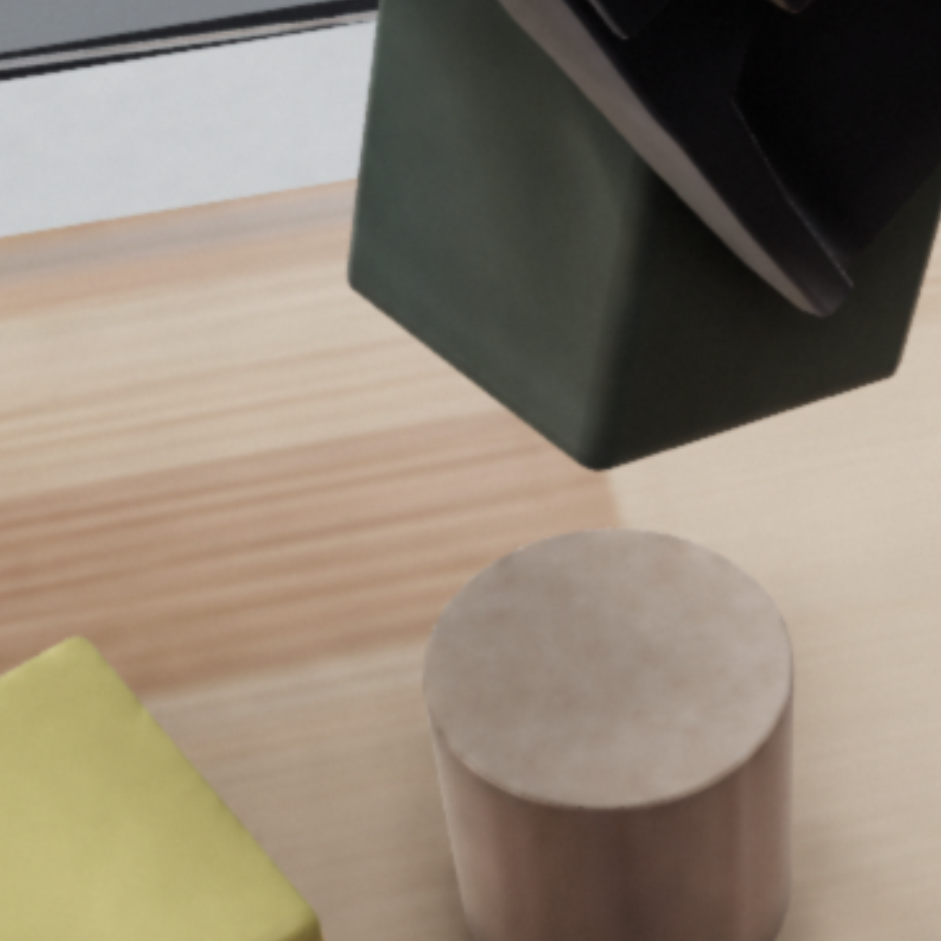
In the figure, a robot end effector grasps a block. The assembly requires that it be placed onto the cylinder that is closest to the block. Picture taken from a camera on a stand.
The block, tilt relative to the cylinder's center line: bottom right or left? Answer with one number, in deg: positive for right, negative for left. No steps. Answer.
-12

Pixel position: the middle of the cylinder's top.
(607, 658)

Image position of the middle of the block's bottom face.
(623, 328)

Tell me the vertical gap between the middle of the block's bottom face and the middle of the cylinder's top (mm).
31.7 mm

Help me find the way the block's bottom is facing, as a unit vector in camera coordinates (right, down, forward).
[-0.16, 0.84, 0.52]

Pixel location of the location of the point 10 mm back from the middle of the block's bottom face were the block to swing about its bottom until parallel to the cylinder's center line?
(616, 209)

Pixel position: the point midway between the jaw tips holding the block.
(738, 75)

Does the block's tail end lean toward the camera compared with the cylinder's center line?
No

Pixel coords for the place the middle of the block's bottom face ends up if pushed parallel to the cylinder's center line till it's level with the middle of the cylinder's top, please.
(641, 638)

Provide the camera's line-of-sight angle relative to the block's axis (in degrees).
61°

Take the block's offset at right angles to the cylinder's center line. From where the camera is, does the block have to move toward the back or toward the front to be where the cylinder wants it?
front

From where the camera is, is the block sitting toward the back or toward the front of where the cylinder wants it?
back

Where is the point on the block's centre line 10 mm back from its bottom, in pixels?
(648, 195)

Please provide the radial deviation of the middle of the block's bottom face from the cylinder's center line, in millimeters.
3.2 mm
